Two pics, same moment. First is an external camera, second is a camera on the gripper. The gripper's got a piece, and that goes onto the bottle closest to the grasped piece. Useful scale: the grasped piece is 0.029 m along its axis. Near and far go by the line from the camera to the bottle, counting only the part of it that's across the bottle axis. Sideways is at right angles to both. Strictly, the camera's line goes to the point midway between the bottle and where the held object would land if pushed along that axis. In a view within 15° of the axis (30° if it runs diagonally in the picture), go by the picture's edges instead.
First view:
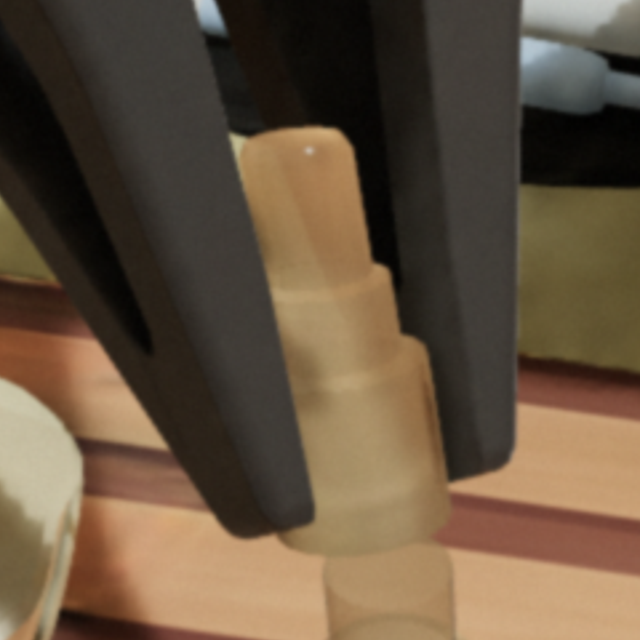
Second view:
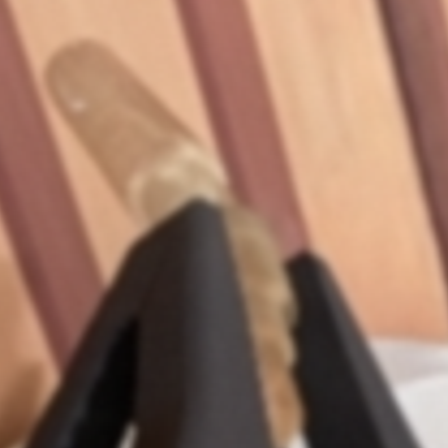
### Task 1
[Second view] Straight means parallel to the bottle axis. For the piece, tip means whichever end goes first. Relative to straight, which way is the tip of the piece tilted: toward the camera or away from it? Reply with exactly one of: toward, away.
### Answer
toward

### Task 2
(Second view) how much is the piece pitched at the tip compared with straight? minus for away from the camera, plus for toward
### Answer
+6°

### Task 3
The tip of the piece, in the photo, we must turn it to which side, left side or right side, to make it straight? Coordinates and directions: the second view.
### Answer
left

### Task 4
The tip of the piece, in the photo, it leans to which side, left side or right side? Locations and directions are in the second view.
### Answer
right

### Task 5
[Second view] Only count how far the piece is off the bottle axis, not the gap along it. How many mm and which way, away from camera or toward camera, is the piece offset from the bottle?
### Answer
1.6 mm away from the camera.

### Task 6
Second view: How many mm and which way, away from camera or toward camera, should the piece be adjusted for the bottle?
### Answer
1.6 mm toward the camera.

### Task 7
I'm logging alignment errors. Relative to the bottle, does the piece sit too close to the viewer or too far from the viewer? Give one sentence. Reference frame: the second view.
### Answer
It sits too far from the viewer.
